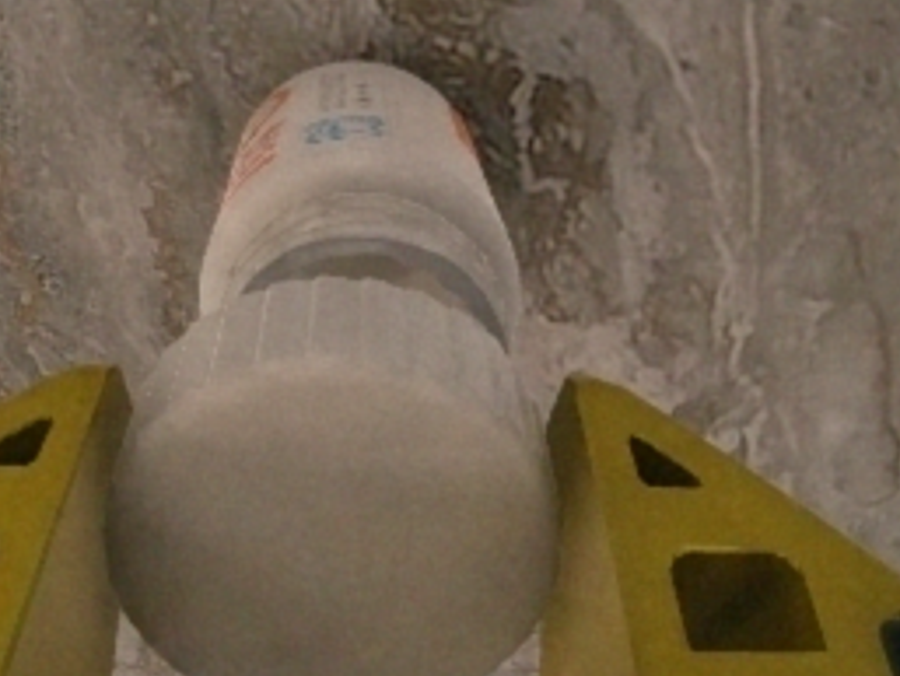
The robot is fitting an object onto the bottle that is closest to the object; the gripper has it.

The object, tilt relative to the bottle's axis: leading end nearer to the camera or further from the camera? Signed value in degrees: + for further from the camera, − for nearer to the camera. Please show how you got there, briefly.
Leading end at (336,470)
10 mm back along its center line: (332,530)
If it were straight, that would be at (334,529)
The difference has a component of 0.3 px further from the camera
At about 8.89 px/mm, that's 0.3 / 8.89 = 0.0 mm
Its rear end leans asin(0.0 / 10) = 0° that way
Final answer: 0
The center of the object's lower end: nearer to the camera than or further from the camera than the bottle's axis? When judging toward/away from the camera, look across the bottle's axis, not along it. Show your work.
Leading end at (336,470), bottle at (362,377)
Gap along the axis ≈ 23.3 mm
Pushed straight on, it lands at (338,361)
Its miss has a component of 16.3 px nearer to the camera
Scale that way ≈ 7.58 px/mm
Offset = 16.3 / 7.58 = 2.2 mm
Final answer: Nearer
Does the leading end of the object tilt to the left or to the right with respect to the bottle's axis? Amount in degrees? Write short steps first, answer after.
Leading end at (336,470)
10 mm back along its center line: (332,530)
If it were straight, that would be at (334,529)
The difference has a component of 1.5 px to the left
At about 10.99 px/mm, that's 1.5 / 10.99 = 0.1 mm
Its rear end leans asin(0.1 / 10) = 1° that way, so its leading end points to the right
Final answer: Right, 1°
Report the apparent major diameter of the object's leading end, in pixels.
417 px
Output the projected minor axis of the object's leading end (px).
351 px
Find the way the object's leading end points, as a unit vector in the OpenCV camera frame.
[0.14, -0.46, 0.88]
